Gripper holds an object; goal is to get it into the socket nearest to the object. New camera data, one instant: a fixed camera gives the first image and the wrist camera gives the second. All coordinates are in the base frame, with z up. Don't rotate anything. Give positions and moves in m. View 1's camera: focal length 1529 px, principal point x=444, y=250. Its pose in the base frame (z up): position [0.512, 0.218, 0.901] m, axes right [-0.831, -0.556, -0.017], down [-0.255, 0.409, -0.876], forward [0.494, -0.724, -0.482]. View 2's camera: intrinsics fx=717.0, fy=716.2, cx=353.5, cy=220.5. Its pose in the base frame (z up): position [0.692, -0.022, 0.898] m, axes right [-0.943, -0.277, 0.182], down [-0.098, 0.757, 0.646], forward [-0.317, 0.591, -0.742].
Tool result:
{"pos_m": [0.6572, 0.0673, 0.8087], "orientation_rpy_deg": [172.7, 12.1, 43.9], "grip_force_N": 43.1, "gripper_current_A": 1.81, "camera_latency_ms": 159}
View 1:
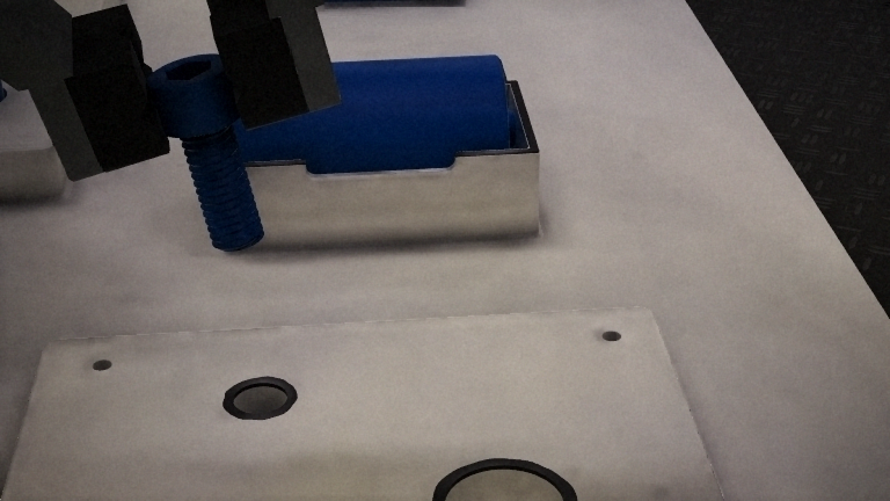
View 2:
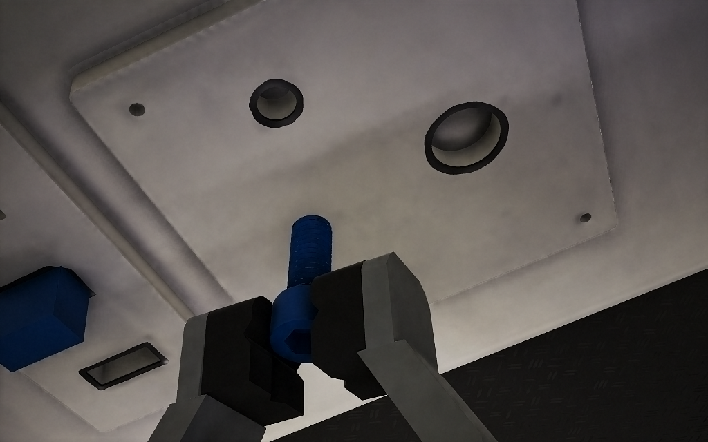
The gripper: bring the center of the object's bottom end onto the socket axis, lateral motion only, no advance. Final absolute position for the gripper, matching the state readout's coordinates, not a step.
[0.6624, 0.0602, 0.8087]
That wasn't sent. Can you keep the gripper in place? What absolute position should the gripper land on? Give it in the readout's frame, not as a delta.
[0.6572, 0.0673, 0.8087]
